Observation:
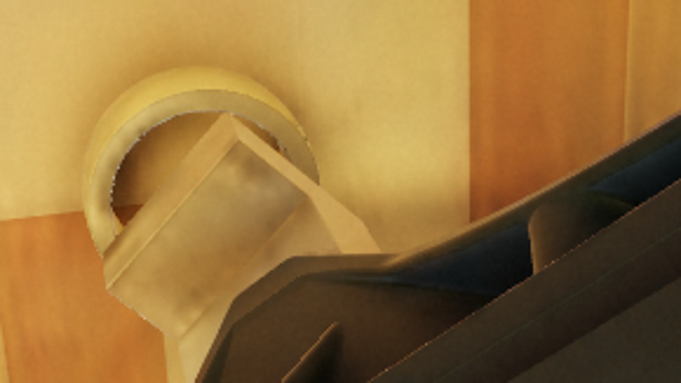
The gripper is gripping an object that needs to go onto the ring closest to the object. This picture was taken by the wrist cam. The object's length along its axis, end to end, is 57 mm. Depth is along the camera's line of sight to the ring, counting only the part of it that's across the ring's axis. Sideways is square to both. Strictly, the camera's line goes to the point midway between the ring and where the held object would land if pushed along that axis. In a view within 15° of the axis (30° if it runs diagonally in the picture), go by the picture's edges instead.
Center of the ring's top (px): (205, 203)
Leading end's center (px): (232, 237)
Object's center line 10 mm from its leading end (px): (241, 261)
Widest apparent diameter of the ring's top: 238 px
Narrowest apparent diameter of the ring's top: 220 px
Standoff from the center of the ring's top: 23.3 mm
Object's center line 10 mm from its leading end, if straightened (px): (242, 261)
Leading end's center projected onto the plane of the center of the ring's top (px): (212, 188)
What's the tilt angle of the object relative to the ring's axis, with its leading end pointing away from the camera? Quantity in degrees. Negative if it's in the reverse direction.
1
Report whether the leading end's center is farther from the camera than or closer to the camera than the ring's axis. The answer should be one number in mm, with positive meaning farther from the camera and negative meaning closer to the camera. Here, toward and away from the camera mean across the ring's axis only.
-2.1
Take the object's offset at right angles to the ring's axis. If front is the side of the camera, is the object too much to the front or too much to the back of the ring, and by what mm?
Too much to the front, 2.1 mm.
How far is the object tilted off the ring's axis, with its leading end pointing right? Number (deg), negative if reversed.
1
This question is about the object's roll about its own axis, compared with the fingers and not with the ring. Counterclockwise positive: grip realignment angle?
-3°
